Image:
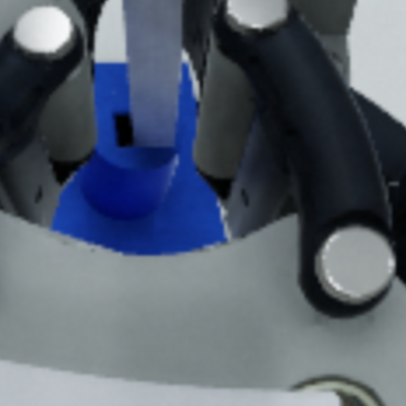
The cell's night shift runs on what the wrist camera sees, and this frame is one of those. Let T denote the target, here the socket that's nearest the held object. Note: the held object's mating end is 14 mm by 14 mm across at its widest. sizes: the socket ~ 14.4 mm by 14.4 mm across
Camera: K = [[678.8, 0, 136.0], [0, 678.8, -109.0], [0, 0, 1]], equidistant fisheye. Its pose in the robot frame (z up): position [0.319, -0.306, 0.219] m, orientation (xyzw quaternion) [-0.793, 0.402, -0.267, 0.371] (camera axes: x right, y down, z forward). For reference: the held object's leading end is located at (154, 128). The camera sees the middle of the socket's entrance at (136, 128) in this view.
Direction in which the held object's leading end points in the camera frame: [0.02, 0.62, 0.78]
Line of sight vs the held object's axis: 18 degrees
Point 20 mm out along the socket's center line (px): (143, 96)
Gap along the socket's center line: 4.4 mm
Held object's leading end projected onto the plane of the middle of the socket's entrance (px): (152, 135)

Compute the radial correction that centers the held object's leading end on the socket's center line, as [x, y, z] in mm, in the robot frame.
[-1.0, 6.5, 0.0]

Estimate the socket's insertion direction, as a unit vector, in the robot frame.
[0.00, 0.00, -1.00]

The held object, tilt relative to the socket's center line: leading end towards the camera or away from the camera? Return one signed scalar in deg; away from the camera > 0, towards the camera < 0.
17

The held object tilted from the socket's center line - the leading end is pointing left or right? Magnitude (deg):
5 degrees right

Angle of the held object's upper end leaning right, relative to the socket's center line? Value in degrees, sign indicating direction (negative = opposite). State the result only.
-5

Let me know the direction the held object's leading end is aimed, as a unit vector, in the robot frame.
[0.30, 0.03, -0.95]
